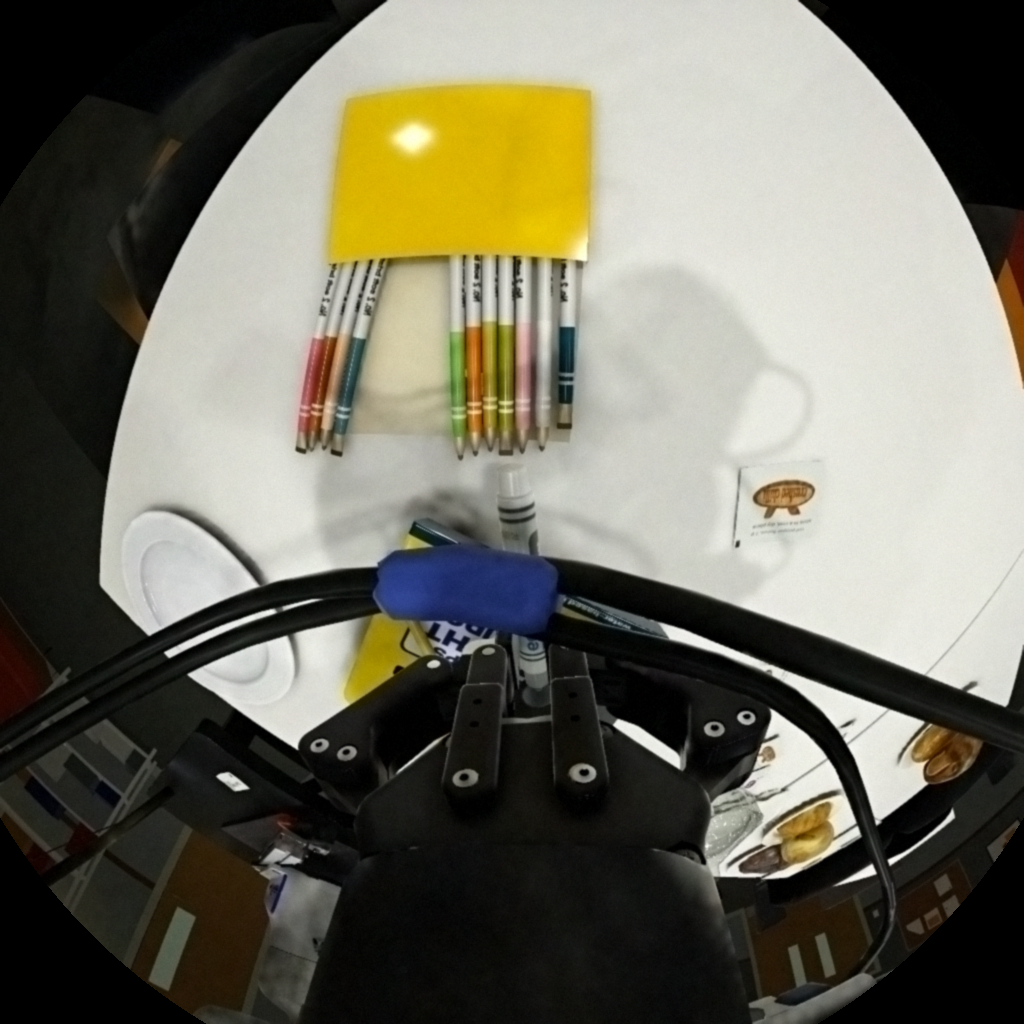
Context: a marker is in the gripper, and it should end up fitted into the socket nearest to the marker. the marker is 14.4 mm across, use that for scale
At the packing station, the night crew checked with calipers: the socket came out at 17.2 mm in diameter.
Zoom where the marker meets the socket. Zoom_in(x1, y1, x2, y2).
zoom_in(490, 630, 600, 740)
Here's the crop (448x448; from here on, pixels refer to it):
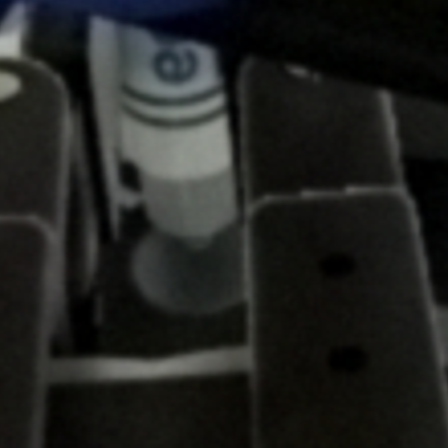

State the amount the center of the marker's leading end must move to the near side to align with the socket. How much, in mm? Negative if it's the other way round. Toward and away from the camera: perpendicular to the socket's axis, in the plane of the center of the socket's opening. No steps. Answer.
+1
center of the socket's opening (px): (202, 255)
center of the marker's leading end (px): (199, 245)
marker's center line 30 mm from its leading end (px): (177, 63)
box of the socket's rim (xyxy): [133, 204, 272, 310]
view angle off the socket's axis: 43 degrees
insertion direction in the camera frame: [0.26, 0.89, 0.38]
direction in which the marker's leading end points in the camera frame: [0.12, 0.92, 0.38]
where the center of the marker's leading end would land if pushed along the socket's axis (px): (202, 251)
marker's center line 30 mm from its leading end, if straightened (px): (139, 71)
